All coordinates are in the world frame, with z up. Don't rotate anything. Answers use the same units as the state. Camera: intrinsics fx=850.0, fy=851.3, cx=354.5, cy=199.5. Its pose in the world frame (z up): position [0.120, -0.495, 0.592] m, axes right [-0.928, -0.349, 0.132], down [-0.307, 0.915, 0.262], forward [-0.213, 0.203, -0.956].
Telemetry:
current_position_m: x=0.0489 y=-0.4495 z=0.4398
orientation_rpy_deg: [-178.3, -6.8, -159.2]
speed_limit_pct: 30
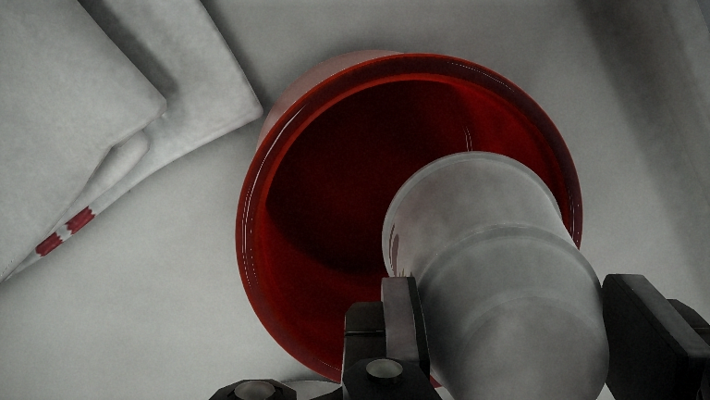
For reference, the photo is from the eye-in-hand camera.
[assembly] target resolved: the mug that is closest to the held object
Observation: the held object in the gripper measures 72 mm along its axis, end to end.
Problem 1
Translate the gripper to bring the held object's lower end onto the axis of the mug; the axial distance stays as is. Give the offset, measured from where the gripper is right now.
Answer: x=0.0129 y=0.0052 z=0.0000
